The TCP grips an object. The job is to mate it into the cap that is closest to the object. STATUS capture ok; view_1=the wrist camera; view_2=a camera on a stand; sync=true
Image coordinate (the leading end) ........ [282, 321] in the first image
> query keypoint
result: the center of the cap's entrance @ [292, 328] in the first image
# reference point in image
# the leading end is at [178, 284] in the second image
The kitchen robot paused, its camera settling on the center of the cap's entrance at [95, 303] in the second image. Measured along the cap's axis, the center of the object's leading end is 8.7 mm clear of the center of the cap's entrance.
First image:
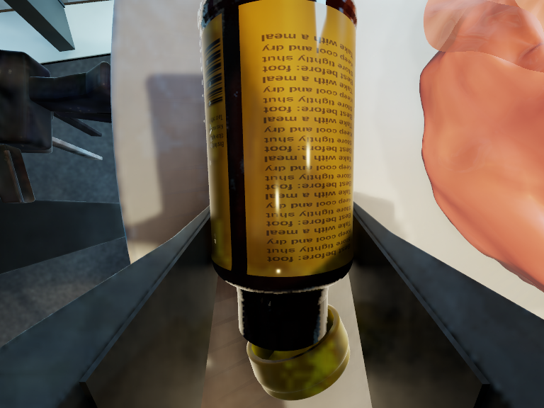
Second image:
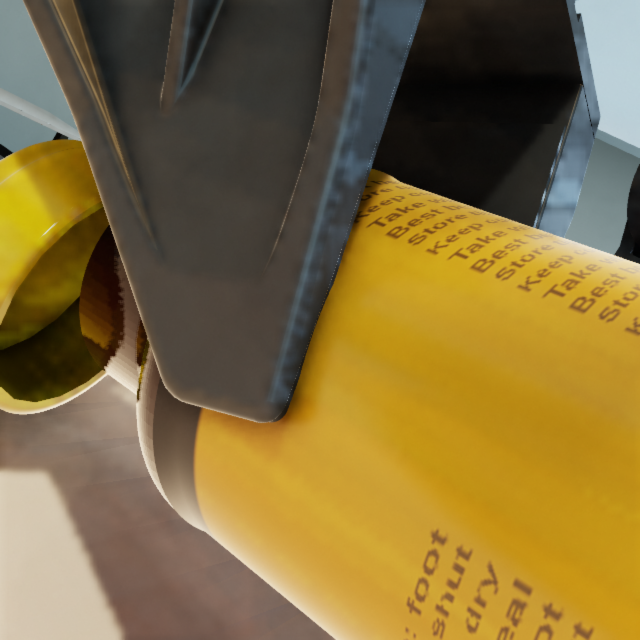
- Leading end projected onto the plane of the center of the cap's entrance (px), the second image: [135, 253]
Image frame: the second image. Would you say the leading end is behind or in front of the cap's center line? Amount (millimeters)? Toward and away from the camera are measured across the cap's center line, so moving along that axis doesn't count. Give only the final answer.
Behind, 0.5 mm
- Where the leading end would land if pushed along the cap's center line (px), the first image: [291, 342]
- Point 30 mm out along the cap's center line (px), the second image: [251, 420]
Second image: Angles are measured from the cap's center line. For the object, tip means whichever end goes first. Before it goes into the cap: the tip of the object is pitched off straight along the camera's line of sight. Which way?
Away from the lens
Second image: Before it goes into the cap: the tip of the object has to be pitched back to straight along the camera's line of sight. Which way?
Toward the lens
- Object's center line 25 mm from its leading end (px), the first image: [281, 256]
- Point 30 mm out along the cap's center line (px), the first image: [265, 261]
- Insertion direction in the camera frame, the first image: [0.36, 0.93, 0.03]
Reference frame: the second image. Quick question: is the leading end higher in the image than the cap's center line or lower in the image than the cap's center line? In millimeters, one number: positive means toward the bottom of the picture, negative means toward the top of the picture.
-9.4
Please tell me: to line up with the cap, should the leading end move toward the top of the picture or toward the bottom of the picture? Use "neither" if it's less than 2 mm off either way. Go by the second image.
Down
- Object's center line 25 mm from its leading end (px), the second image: [299, 352]
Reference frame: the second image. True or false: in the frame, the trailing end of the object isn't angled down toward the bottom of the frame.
True
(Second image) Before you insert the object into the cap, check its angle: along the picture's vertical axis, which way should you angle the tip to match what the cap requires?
Up
